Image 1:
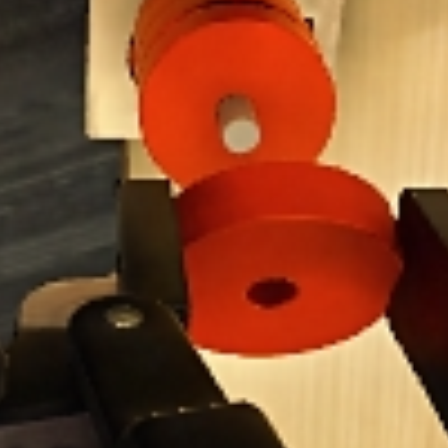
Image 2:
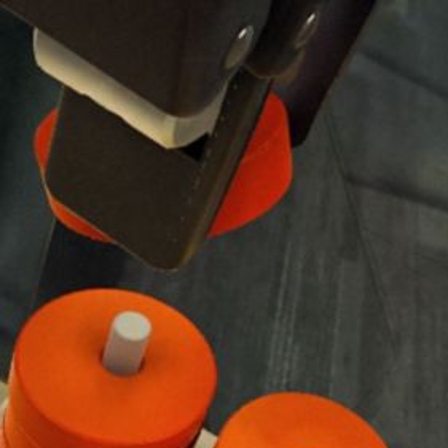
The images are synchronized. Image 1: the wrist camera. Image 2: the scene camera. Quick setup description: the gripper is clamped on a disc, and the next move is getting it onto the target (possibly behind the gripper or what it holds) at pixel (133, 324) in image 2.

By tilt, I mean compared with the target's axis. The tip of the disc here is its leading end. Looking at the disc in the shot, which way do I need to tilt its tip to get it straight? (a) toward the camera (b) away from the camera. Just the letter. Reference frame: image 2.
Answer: b

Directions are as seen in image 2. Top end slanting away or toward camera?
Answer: away

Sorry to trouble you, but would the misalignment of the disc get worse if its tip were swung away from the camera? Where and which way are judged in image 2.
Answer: No

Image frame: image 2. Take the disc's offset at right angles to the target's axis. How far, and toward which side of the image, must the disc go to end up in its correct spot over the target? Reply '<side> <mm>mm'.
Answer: right 0.6mm

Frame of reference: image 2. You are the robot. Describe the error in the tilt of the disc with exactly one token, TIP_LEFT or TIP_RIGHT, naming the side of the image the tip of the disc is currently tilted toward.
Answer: TIP_RIGHT
